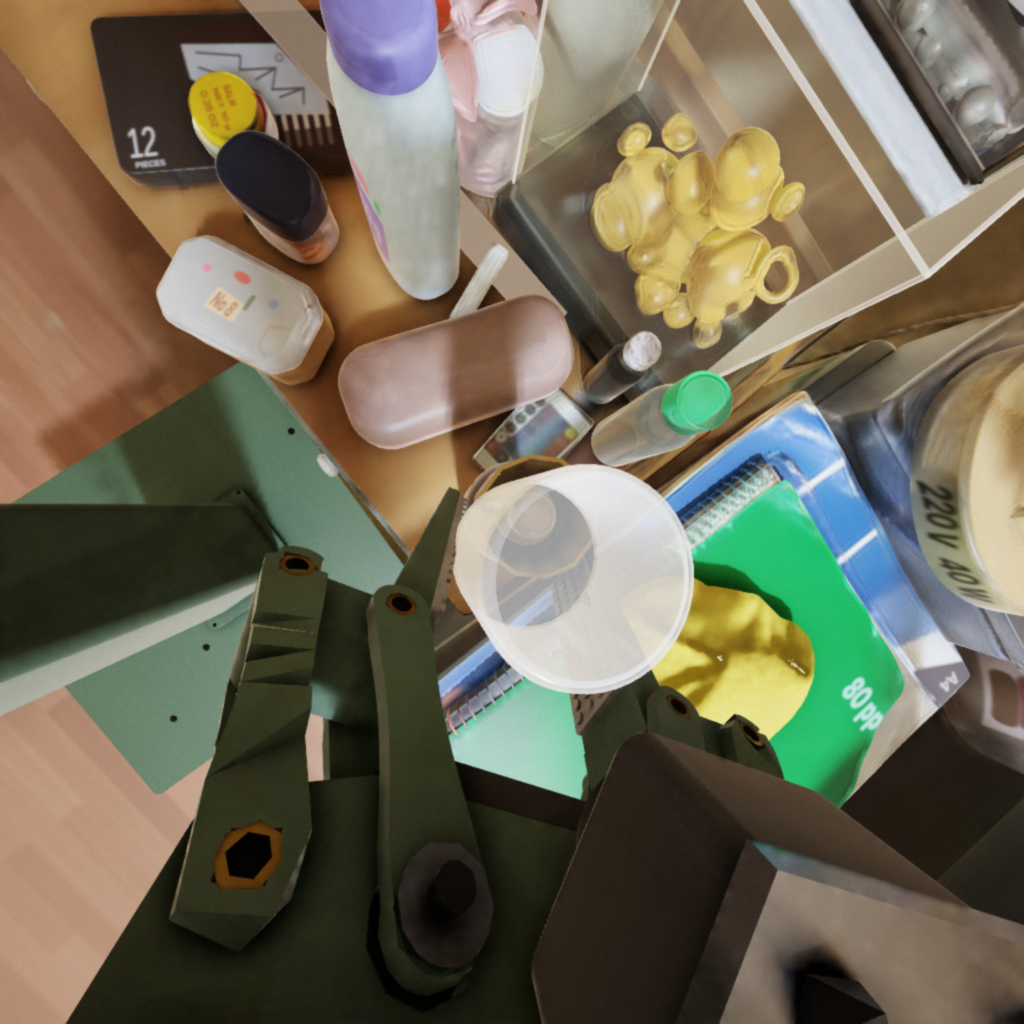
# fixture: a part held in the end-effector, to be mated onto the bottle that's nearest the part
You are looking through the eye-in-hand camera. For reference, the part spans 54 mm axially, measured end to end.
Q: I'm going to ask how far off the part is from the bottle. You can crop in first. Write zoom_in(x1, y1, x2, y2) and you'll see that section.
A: zoom_in(370, 400, 670, 700)
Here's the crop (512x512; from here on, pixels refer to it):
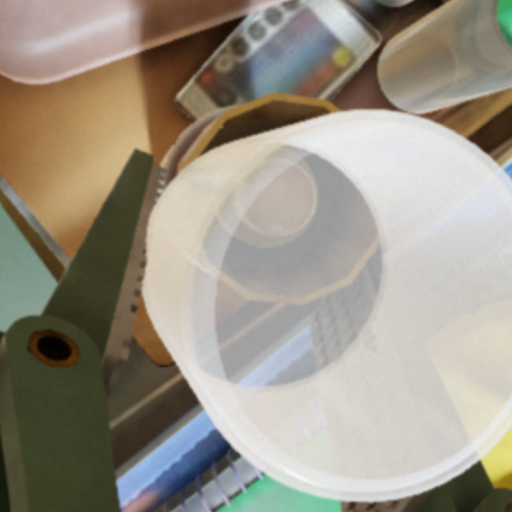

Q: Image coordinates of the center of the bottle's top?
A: (287, 199)

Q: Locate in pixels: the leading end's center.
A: (267, 264)

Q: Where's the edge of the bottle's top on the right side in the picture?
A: (390, 199)

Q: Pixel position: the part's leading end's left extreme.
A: (139, 267)

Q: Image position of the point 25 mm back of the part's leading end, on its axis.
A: (308, 279)

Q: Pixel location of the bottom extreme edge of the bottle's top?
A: (287, 305)

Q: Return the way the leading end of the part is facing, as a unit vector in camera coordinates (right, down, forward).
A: [-0.21, 0.00, 0.98]

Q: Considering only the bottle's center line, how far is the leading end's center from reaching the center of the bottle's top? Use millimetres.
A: Hard to tell from nearly end-on: about 2 to 17 mm. A look from the side would help.

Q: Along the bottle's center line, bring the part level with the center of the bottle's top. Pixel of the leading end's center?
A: (264, 261)

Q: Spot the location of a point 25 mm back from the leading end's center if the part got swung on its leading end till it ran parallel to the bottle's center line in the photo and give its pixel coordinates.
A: (294, 283)

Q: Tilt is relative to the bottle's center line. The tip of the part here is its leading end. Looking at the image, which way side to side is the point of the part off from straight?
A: Left

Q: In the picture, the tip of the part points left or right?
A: left

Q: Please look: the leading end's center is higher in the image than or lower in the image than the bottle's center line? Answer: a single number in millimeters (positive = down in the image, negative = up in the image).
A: 11.9

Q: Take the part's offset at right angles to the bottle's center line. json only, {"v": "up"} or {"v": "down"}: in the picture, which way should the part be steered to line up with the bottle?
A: {"v": "up"}

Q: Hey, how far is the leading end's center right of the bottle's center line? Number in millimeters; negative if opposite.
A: -4.6

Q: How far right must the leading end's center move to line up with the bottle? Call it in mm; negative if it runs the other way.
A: 4.6

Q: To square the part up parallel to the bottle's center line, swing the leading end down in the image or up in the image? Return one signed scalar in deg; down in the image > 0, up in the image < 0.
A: -1
